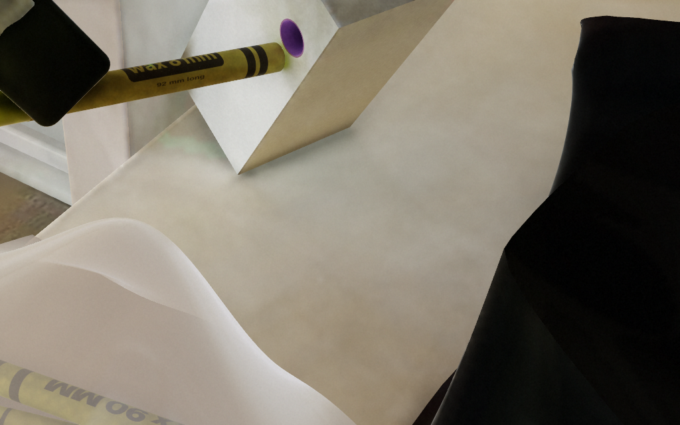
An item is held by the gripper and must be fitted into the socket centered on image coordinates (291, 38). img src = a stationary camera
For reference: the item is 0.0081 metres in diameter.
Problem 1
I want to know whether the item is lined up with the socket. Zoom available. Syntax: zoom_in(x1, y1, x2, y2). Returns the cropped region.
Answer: zoom_in(190, 0, 330, 140)
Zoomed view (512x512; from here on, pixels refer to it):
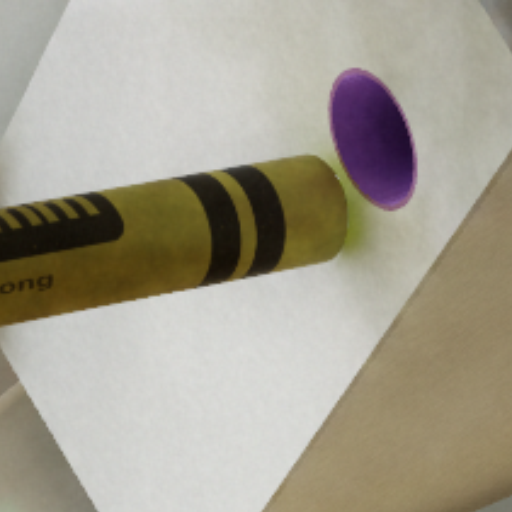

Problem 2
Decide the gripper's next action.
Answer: Swing the item's back end 7.8° down in the image and 6.1° farther from the camera, pivoting on its leading end. Move the item 3 mm up in the image and 9 mm closer to the camera. Then guide it straight in.
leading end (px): (317, 207)
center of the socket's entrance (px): (372, 139)
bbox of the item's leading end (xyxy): [284, 153, 351, 262]
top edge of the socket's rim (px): (348, 75)
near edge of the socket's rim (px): (406, 126)
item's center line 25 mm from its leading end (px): (37, 260)
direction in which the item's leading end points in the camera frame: [0.75, -0.23, 0.61]
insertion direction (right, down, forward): [0.78, -0.37, 0.51]

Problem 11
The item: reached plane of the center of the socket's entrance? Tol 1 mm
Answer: yes
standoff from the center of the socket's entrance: 1 mm
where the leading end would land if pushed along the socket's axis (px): (327, 204)
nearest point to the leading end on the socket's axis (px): (362, 143)
